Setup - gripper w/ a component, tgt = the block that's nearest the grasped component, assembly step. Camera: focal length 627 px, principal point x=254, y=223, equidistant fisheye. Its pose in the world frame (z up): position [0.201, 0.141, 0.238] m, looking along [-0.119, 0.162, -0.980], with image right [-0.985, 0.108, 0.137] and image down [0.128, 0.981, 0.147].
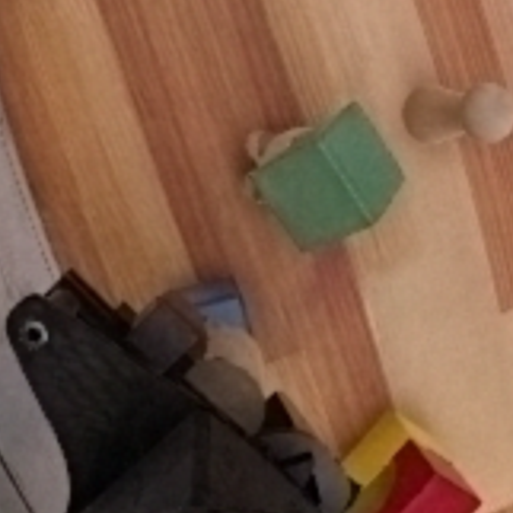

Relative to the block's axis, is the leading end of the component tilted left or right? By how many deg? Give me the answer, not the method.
8° right
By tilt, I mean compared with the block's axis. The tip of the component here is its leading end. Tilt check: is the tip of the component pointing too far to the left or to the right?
right
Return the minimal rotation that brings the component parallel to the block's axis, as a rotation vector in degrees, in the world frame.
[0, -8, 0]
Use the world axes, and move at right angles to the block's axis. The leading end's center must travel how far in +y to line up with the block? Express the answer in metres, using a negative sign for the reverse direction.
+0.0037
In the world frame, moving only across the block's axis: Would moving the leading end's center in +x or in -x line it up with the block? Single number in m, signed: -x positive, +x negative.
+0.0010
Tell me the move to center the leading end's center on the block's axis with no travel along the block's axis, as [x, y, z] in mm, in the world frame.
[-1.0, 3.7, 0.0]
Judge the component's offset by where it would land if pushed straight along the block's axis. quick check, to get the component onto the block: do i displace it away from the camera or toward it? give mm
away from the camera, 3.8 mm
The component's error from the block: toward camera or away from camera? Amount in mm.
Toward camera, 3.8 mm.
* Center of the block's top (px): x=212, y=342
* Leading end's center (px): x=214, y=366
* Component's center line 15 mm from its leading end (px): x=211, y=386
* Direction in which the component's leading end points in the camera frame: [0.00, -0.16, 0.99]
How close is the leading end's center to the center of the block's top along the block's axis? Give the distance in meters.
Hard to tell at this size: probably 0.0140 to 0.0380 m. A closer look would help.
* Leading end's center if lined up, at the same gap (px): x=219, y=376
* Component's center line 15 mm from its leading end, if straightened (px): x=219, y=385
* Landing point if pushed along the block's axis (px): x=207, y=332
